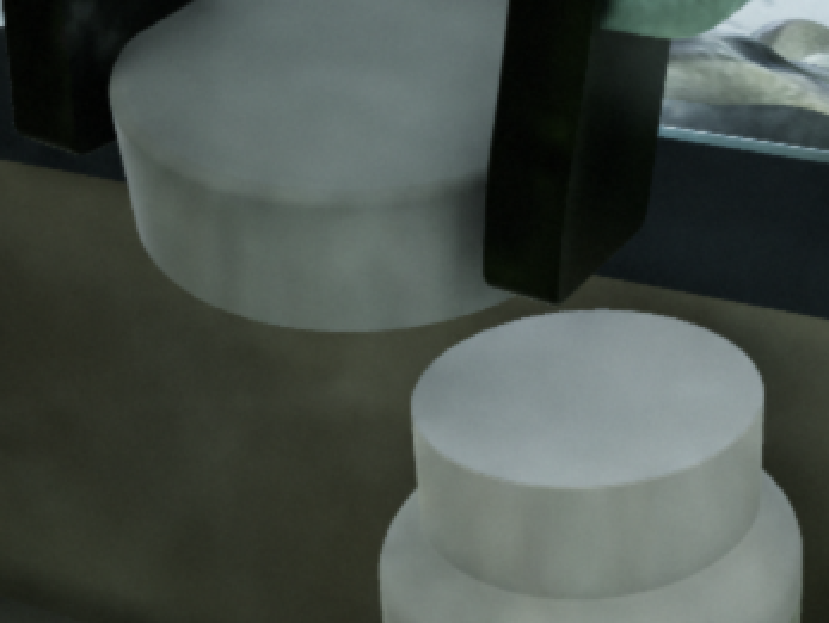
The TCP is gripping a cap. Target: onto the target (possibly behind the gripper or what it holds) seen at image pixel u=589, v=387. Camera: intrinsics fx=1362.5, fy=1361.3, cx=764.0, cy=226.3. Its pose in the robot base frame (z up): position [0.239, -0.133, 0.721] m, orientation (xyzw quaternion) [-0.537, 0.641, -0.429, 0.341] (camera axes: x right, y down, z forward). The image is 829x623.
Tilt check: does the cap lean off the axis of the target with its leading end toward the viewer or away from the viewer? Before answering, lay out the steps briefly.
If it were straight, the cap would be seen about 69° from end-on
It's seen about 55° from end-on
Its top leans 69 - 55 = 14° toward the viewer, so its leading end points away from the viewer
So: away
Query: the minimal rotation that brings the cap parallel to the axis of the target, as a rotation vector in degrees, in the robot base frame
[-2, 14, 0]
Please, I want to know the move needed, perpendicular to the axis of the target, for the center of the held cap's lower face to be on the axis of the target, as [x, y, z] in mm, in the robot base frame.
[2.1, -21.5, 0.0]
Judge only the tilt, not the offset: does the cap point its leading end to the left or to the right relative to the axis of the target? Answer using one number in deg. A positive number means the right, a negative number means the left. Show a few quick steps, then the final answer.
Leading end at x=378, y=186
10 mm back along its center line: x=372, y=106
If it were straight, that would be at x=370, y=96
The difference has a component of 2.8 px to the right
At about 10.19 px/mm, that's 2.8 / 10.19 = 0.3 mm
Its top leans asin(0.3 / 10) = 2° that way, so its leading end points to the left
So: -2
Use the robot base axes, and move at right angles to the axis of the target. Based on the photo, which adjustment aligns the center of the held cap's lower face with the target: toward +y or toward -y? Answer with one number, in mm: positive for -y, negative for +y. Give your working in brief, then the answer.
Move to the right ≈ 21.5 mm, along [0.02, -1.00, 0.00]
Move away from the viewer ≈ 1.7 mm, along [1.00, 0.02, 0.00]
y: 21.5 × -1.0 + 1.7 × 0.02 = -21.5 mm
So: 21.5
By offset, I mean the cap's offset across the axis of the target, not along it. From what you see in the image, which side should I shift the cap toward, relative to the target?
The right
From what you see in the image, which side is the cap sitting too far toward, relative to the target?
The left
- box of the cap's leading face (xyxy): [136, 72, 603, 334]
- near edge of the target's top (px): x=608, y=487
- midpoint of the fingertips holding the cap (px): x=335, y=204
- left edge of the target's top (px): x=408, y=403
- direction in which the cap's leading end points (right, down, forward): [-0.10, 0.80, 0.60]
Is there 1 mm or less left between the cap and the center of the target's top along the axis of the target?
no
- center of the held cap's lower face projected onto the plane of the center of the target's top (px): x=400, y=411
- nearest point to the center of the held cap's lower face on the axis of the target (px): x=582, y=170
